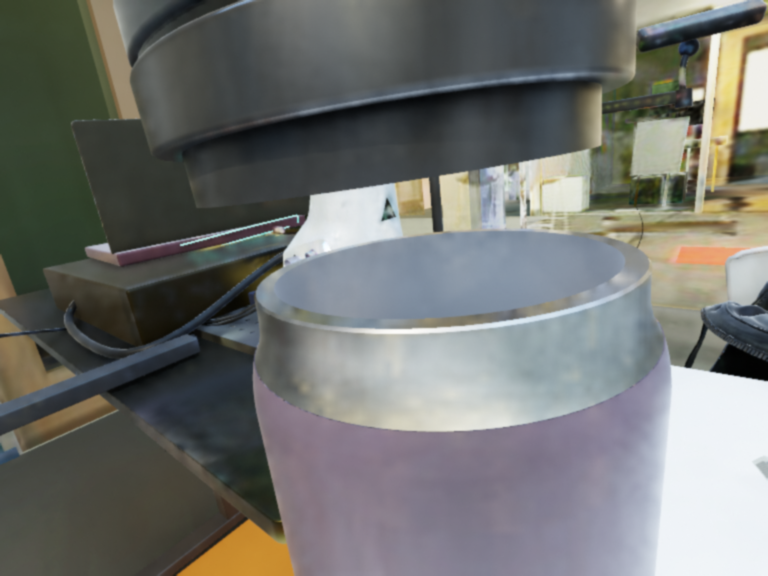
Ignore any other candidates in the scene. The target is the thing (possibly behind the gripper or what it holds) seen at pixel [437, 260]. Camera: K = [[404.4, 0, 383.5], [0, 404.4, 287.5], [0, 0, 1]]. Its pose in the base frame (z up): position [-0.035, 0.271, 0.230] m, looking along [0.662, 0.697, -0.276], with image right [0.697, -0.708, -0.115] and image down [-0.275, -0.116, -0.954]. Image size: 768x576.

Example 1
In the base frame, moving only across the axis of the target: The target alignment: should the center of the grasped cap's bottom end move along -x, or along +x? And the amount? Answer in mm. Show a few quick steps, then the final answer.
Move right ≈ 7.5 mm, along [0.65, -0.76, 0.00]
Move to the far side ≈ 7.4 mm, along [0.76, 0.65, 0.00]
x: 7.5 × 0.65 + 7.4 × 0.76 = 10.5 mm
Answer: 10.5 mm +x
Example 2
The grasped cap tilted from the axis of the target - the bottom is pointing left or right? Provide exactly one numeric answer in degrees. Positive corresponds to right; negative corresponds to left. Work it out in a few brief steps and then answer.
Bottom at [392, 174]
20 mm back along its center line: [376, 56]
If it were straight, that would be at [380, 56]
The difference has a component of 3.7 px left
At about 5.73 px/mm, that's 3.7 / 5.73 = 0.6 mm
Its upper end leans asin(0.6 / 20) = 2° that way, so its bottom points right
Answer: +2
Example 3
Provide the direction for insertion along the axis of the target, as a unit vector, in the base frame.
[0.00, 0.00, -1.00]
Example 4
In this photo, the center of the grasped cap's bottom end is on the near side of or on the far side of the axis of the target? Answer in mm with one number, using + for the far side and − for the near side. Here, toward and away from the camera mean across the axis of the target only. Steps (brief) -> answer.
Bottom at [392, 174], target at [437, 260]
Gap along the axis ≈ 19.0 mm
Pushed straight in, it lands at [402, 271]
Its miss has a component of 8.2 px to the near side
Scale that way ≈ 1.11 px/mm
Offset = 8.2 / 1.11 = 7.4 mm
Answer: -7.4
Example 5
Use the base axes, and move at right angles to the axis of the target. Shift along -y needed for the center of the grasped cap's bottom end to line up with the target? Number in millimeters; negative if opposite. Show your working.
Move right ≈ 7.5 mm, along [0.65, -0.76, 0.00]
Move to the far side ≈ 7.4 mm, along [0.76, 0.65, 0.00]
y: 7.5 × -0.76 + 7.4 × 0.65 = -0.9 mm
Answer: +0.9
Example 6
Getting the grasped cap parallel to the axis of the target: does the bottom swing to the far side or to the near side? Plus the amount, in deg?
1 degree to the near side
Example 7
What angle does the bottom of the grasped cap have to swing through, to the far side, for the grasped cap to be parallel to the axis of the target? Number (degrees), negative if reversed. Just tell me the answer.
-1
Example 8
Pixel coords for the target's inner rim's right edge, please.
[607, 243]
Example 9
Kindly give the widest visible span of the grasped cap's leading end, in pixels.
408
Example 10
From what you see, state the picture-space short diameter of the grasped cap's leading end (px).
12
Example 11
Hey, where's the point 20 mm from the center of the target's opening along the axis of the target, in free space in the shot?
[430, 164]
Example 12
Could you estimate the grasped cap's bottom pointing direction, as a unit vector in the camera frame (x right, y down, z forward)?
[0.15, 0.95, 0.29]
